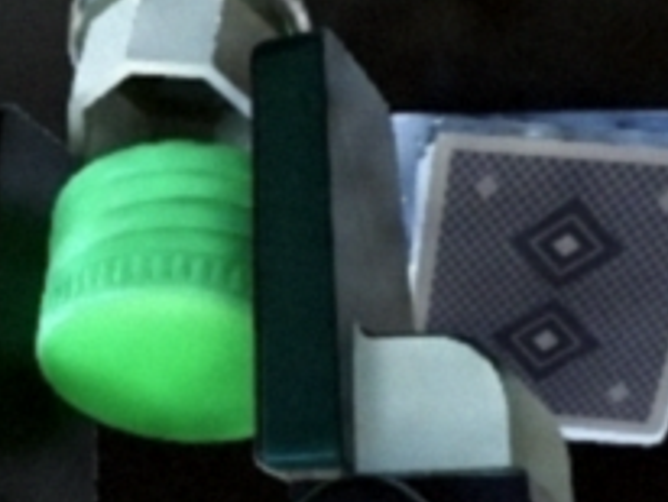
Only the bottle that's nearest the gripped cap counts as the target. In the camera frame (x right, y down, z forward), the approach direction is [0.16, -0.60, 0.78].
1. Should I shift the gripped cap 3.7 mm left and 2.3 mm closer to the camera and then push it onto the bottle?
Not yet. Tilt the gripped cap's rear end 3 deg left and 12 deg closer to the camera, pivoting on its leading end. Then make that move, and push it straight on.
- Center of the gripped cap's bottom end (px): [193, 217]
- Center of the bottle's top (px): [167, 144]
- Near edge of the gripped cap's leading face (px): [212, 131]
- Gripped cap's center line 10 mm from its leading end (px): [185, 307]
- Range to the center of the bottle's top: 14.6 cm
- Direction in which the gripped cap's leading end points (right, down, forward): [0.12, -0.76, 0.64]
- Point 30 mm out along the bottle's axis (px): [123, 375]
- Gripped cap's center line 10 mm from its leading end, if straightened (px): [182, 292]
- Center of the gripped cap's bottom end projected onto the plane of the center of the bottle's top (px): [201, 169]
